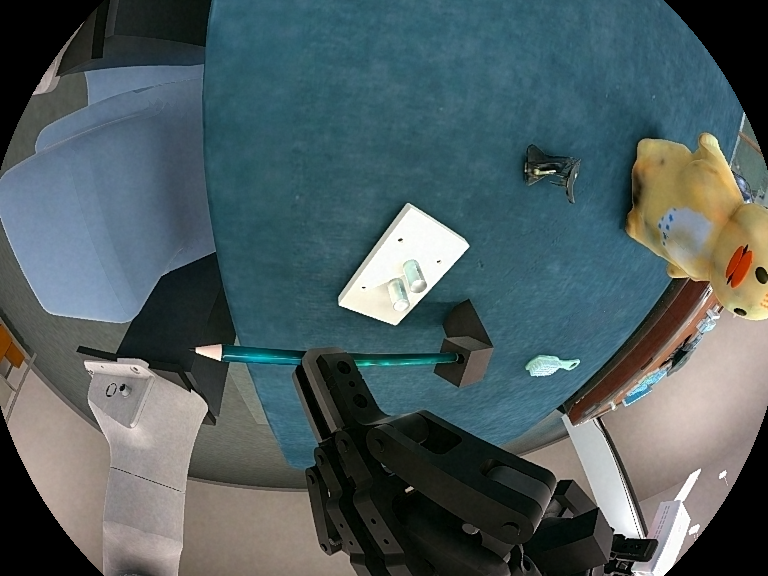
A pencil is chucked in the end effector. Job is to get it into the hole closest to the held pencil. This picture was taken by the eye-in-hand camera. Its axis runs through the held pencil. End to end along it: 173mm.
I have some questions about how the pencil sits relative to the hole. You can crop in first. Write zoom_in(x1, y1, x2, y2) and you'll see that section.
zoom_in(420, 320, 520, 420)
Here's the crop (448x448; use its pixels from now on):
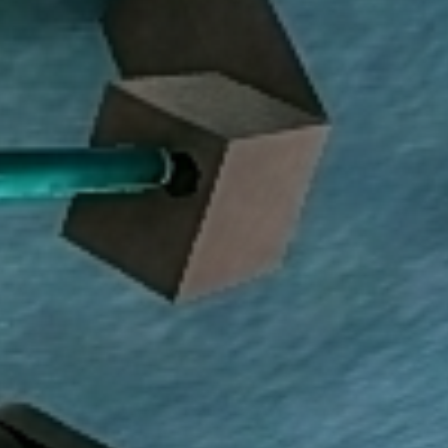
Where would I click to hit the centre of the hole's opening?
[179, 175]
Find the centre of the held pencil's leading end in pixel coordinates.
[158, 166]
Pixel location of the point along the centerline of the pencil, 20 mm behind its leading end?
[86, 170]
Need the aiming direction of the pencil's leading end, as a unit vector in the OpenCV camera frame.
[0.75, 0.16, 0.64]
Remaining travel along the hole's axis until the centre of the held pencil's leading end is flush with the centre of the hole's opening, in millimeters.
1 mm
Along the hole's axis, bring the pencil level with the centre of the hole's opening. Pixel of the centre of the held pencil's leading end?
[163, 166]
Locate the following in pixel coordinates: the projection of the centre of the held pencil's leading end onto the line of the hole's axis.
[174, 176]
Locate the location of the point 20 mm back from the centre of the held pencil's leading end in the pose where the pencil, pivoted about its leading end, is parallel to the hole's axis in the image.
[85, 179]
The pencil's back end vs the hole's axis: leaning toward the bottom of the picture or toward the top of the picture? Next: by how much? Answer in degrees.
4° up
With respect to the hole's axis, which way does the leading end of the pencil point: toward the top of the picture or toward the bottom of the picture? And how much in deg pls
4° down
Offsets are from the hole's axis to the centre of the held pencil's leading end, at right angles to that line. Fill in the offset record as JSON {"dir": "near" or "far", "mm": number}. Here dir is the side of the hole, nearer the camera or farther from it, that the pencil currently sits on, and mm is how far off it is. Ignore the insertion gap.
{"dir": "far", "mm": 3}
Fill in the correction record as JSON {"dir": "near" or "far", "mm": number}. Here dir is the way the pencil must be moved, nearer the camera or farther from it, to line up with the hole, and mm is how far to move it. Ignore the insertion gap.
{"dir": "near", "mm": 3}
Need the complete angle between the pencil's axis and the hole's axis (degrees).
4
